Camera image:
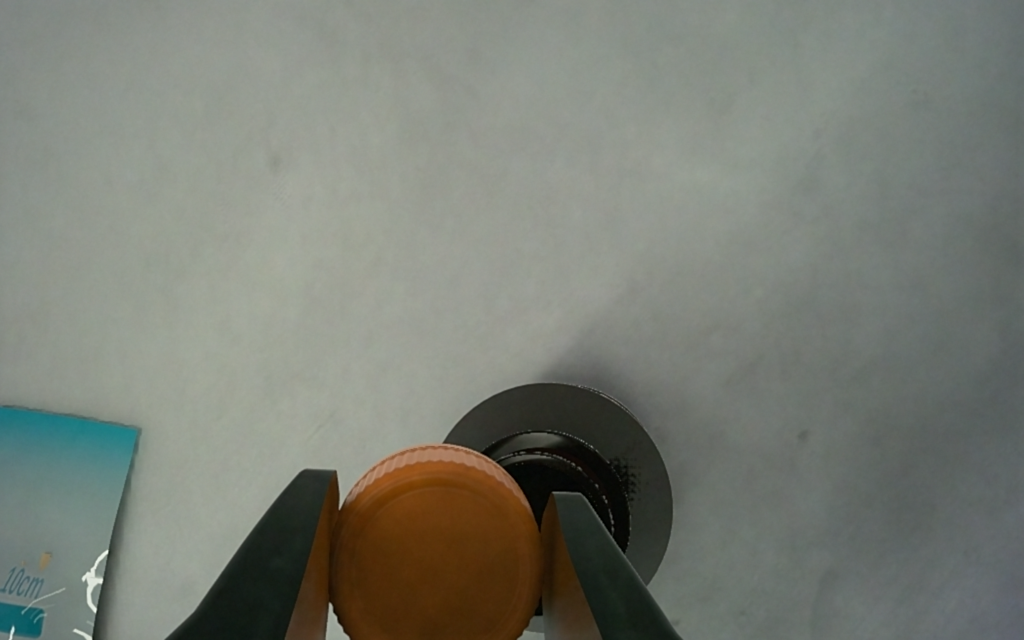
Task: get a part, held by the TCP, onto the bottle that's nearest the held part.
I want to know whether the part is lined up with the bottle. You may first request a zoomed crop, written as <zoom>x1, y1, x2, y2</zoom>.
<zoom>170, 120, 690, 640</zoom>
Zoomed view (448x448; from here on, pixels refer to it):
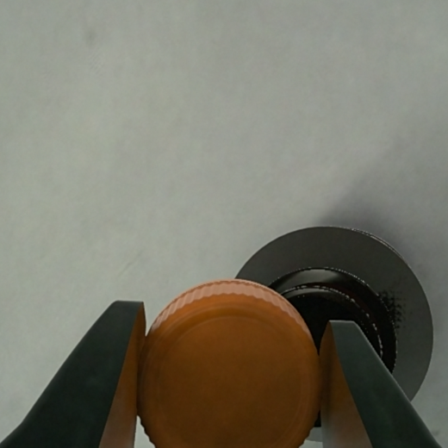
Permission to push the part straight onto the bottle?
Not yet. Tilt the part's tail end 11 degrees left and 3 degrees up in the image, pivoting on its leading end. Shift the part 13.4 mm right and 0.9 mm up in the image. Then guide it straight on.
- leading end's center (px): (228, 365)
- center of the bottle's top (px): (311, 357)
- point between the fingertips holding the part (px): (234, 302)
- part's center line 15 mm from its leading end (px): (229, 386)
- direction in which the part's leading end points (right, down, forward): [-0.08, 0.01, 1.00]
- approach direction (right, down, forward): [0.10, 0.07, 0.99]
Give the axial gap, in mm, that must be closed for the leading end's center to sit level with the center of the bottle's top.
Can't tell exactly from nearly end-on: about 3 to 19 mm. A look from the side would help.
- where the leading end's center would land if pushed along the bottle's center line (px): (233, 361)
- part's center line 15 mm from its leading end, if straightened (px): (211, 380)
